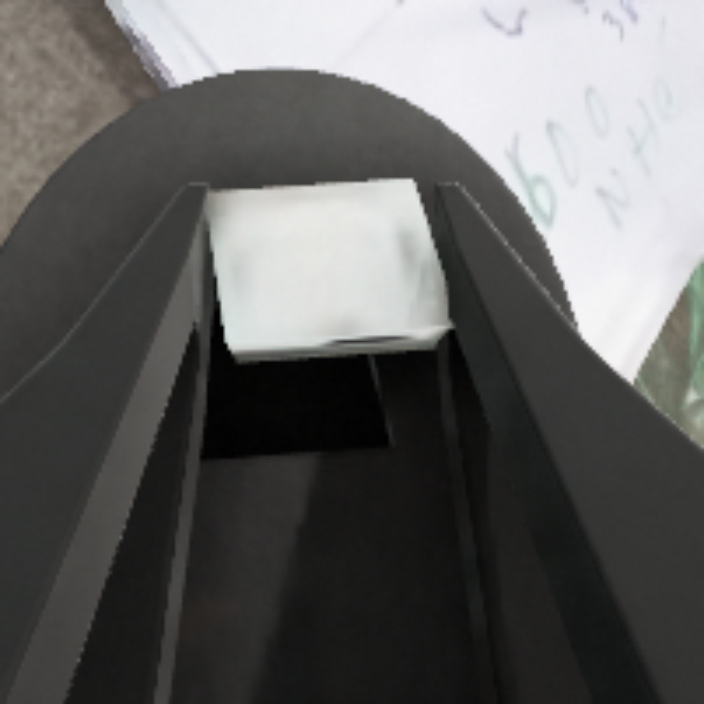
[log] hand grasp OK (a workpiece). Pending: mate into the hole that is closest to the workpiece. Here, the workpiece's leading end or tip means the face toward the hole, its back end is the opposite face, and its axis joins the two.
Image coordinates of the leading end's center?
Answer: (324, 286)
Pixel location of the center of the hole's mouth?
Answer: (268, 369)
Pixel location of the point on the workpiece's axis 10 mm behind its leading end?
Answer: (325, 269)
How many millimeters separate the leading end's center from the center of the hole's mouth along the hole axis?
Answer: Unclear when looking along the axis: about 0 to 11 mm. A side view would help.
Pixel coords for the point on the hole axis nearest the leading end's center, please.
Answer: (268, 369)
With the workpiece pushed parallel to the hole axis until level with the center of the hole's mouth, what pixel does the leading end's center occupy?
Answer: (325, 287)
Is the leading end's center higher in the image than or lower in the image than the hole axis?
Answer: higher
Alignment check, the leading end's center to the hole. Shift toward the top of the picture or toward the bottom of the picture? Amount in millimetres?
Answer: 9.0 mm down
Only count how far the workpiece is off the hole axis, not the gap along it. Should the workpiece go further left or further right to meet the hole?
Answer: left
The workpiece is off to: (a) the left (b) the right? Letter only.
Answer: b
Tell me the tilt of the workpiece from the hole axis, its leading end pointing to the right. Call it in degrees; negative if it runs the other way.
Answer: -1
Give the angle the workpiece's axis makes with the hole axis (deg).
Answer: 2
